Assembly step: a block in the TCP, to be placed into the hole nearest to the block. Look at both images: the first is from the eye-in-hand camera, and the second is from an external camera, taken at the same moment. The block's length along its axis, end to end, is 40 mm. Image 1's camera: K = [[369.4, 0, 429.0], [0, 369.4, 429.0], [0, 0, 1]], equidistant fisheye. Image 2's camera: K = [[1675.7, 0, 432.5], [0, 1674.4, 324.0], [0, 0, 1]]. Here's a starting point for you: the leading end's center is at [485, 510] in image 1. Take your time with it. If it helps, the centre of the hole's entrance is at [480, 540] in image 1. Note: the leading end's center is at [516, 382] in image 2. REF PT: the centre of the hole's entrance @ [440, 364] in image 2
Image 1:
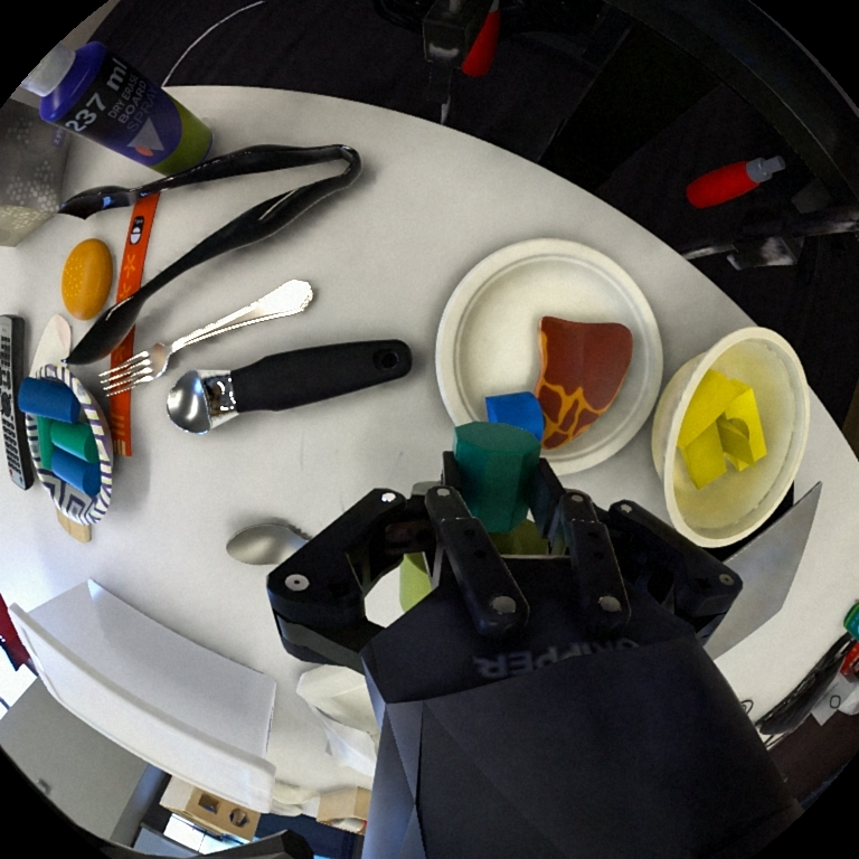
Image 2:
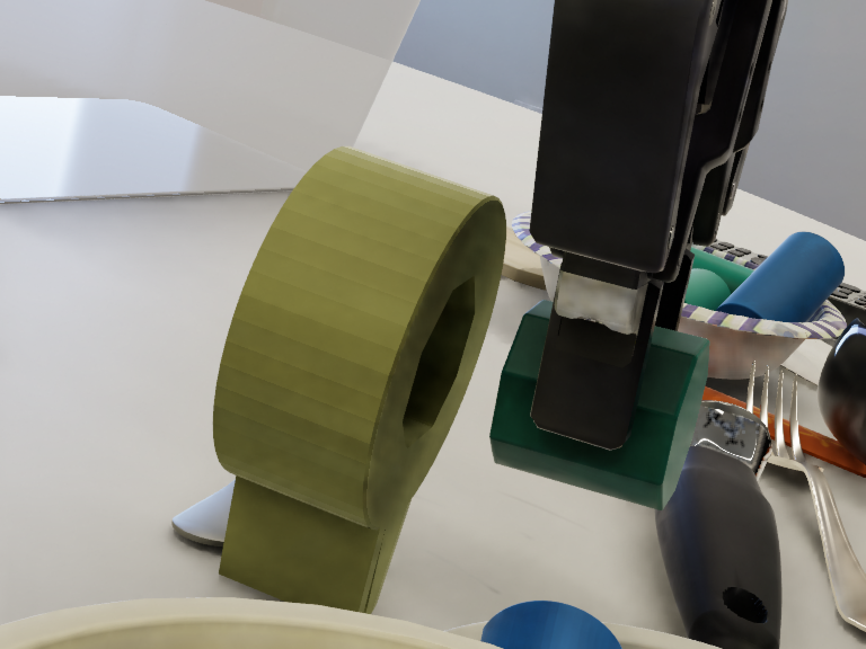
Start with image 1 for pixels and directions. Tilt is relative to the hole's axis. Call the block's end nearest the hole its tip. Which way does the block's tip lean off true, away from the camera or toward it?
Away

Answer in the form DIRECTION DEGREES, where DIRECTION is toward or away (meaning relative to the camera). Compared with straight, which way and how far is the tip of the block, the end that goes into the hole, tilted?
away 5

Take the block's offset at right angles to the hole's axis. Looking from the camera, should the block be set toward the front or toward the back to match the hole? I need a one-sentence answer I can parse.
It should be set toward the back.

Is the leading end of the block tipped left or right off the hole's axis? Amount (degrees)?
1° left
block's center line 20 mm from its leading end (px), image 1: [491, 474]
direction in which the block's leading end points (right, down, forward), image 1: [-0.07, 0.93, 0.35]
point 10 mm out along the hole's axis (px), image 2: [479, 379]
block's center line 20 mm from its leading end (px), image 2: [599, 405]
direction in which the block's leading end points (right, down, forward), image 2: [-0.93, -0.24, 0.26]
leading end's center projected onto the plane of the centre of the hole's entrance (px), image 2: [443, 355]
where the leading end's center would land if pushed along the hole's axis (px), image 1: [481, 542]
